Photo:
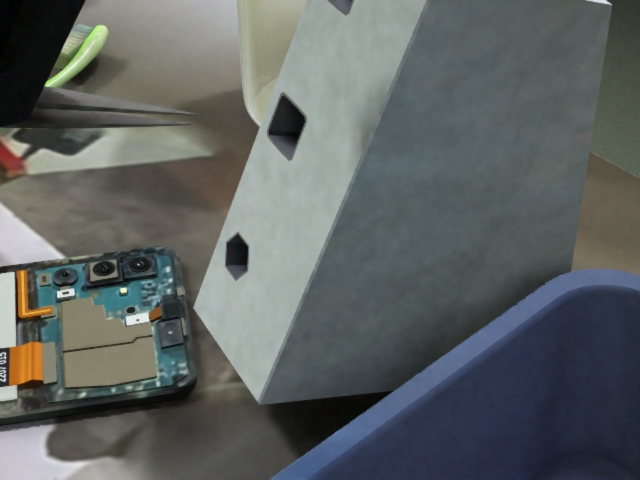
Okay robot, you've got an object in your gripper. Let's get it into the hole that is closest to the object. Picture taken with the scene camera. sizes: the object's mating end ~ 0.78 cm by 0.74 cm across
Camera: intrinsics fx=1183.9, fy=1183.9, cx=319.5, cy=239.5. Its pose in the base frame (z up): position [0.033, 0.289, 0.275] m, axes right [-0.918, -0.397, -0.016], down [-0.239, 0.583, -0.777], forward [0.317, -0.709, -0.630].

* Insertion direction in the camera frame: [0.80, -0.01, 0.60]
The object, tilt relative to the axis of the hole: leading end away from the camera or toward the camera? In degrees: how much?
Away, 2.6 degrees
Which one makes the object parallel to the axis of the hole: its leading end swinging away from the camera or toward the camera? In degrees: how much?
Toward, 2.6 degrees
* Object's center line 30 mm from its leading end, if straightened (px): [83, 112]
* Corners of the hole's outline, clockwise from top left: [282, 93], [306, 118], [290, 160], [267, 134]
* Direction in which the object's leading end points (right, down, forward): [0.77, 0.00, 0.63]
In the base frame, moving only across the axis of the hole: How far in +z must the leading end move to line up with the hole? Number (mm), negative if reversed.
-1.3
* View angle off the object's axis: 57.0 degrees
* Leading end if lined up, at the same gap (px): [187, 120]
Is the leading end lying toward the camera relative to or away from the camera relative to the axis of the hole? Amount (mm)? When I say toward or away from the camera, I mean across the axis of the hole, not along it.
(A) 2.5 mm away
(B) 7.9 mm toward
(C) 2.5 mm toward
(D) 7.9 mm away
C
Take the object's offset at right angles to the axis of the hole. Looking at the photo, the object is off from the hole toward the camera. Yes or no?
Yes
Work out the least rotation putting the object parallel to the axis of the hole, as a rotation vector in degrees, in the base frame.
[-1, 2, -2]
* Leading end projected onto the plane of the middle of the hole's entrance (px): [291, 125]
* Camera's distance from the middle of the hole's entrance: 32.1 cm
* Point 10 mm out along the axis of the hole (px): [255, 124]
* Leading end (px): [192, 119]
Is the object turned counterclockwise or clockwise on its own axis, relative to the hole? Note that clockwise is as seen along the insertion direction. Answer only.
Clockwise
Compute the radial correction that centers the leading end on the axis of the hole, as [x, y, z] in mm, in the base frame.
[2.1, -0.8, -1.3]
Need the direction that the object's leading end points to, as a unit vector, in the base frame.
[-0.51, -0.76, -0.41]
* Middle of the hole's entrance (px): [286, 126]
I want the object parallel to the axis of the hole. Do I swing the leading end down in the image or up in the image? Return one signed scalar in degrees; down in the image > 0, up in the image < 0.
-0.7
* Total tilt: 2.7 degrees
